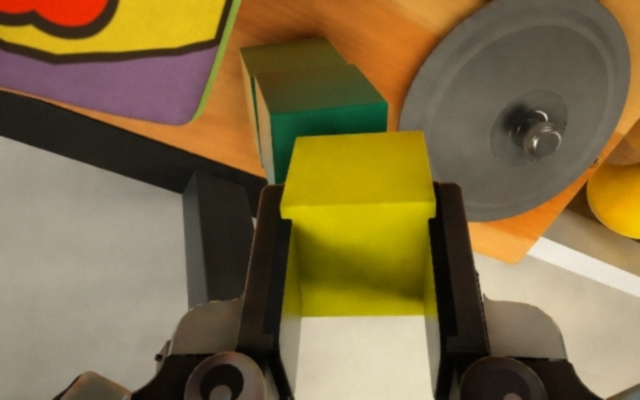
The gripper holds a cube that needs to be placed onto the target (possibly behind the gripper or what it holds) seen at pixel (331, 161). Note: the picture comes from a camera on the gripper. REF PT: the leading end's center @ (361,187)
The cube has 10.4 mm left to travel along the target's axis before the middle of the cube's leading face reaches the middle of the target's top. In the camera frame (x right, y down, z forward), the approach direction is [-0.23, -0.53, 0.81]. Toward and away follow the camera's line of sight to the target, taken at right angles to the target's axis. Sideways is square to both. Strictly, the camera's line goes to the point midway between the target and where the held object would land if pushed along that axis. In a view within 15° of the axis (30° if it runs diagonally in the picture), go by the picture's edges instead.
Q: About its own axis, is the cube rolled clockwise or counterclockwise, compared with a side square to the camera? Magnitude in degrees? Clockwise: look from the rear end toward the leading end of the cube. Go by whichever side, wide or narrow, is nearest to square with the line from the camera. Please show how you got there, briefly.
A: Across its leading end, its midline runs from (302,189) to (422,185)
Square to the camera, that would run from (302,186) to (421,188)
So it's rolled about 3° counterclockwise
Answer: Counterclockwise, 3 deg
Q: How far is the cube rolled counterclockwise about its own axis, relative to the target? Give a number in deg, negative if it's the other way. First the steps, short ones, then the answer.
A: Across its leading end, its midline runs from (302,189) to (422,185)
Matched to the target, that would run from (302,186) to (421,189)
So it's rolled about 4° counterclockwise
Answer: 4
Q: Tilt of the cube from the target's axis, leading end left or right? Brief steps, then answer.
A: Leading end at (361,187)
20 mm back along its center line: (360,238)
If it were straight, that would be at (389,236)
The difference has a component of 26.3 px left
At about 4.73 px/mm, that's 26.3 / 4.73 = 5.6 mm
Its rear end leans asin(5.6 / 20) = 16° that way, so its leading end points right
Answer: Right
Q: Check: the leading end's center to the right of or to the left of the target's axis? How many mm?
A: Right, 3.5 mm
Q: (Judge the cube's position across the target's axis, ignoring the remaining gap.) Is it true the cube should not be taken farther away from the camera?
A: Yes
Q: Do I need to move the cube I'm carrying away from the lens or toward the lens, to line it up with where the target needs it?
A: I need to move it toward the lens.
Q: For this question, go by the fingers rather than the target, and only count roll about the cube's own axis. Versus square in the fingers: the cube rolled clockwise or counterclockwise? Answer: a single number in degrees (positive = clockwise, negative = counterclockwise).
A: -1
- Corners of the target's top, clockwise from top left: (269,115), (389,101), (383,201), (276,217)
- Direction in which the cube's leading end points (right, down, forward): [0.07, -0.56, 0.83]
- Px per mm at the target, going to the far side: 3.3
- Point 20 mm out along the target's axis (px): (353,204)
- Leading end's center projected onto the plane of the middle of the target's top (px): (349,166)
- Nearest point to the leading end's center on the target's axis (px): (341,182)
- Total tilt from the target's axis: 18 deg
